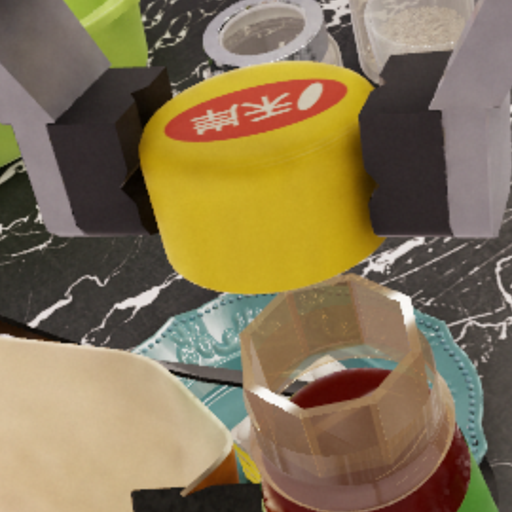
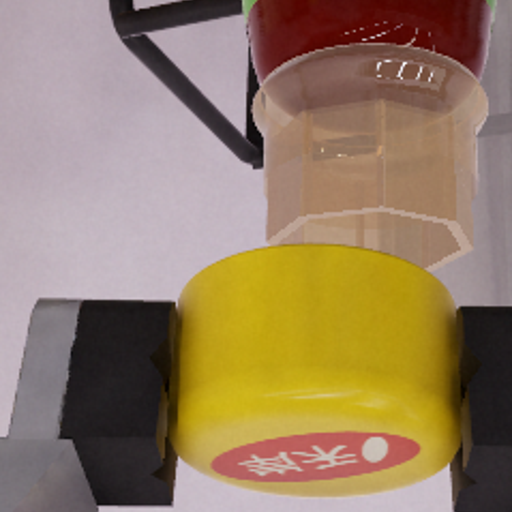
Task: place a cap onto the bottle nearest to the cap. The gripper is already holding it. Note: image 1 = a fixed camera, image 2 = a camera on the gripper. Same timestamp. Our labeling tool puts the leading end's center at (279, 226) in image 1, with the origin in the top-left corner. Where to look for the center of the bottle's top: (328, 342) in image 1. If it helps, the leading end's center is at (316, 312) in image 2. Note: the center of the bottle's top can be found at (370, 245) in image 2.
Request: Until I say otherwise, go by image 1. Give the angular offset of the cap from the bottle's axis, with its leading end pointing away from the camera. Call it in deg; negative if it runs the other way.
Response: -10
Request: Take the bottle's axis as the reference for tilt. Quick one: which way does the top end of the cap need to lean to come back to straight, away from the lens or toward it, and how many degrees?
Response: Toward the lens, 10°
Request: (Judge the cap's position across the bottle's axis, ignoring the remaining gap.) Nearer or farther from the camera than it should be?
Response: farther
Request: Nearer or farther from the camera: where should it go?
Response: nearer
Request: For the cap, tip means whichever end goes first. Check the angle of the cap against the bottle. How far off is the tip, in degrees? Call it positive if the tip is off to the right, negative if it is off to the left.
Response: -4°
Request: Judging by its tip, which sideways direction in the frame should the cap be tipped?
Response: Right
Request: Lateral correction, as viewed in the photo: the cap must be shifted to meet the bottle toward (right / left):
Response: Right
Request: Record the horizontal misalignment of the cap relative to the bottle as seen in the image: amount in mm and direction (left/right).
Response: 1.9 mm left
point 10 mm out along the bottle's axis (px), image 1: (313, 290)
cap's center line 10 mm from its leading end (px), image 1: (266, 159)
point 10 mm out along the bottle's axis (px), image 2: (370, 323)
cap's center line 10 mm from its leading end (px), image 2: (314, 395)
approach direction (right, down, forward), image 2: [0.02, -0.93, 0.38]
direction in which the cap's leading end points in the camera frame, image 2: [0.04, -0.84, 0.54]
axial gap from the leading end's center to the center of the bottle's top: 11.7 mm
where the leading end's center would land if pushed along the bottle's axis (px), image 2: (317, 215)
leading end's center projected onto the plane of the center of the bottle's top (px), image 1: (297, 286)
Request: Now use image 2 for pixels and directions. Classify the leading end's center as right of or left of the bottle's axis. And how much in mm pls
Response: 6.4 mm left
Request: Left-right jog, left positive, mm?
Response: -6.4 mm
